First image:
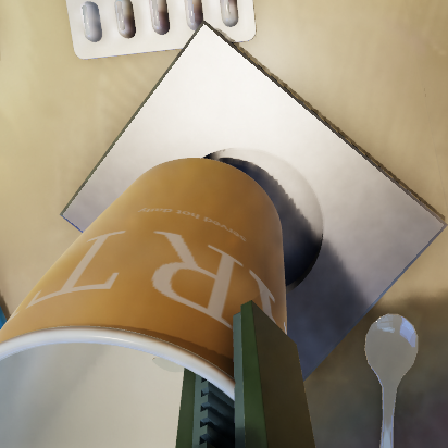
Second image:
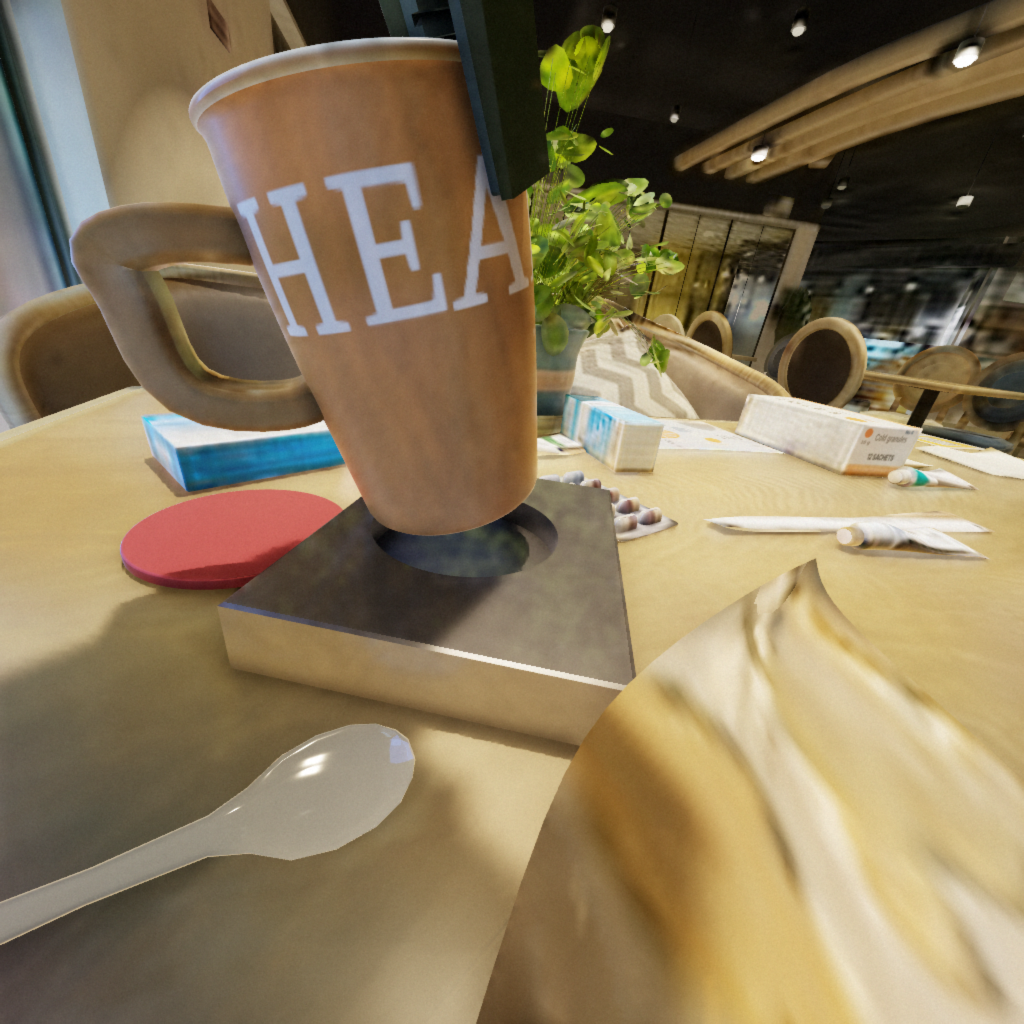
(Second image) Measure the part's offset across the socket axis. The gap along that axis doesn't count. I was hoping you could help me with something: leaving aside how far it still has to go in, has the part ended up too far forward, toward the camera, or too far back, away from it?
back
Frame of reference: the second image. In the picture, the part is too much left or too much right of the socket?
Too much left
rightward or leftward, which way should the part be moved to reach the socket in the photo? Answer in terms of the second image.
rightward
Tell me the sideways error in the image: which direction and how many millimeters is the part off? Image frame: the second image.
Left, 6.7 mm
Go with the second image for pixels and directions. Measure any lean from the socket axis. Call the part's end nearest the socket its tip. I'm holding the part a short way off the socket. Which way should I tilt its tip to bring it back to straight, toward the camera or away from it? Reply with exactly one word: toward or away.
toward
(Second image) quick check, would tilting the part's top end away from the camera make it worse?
no
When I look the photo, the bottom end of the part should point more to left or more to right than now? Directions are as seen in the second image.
left
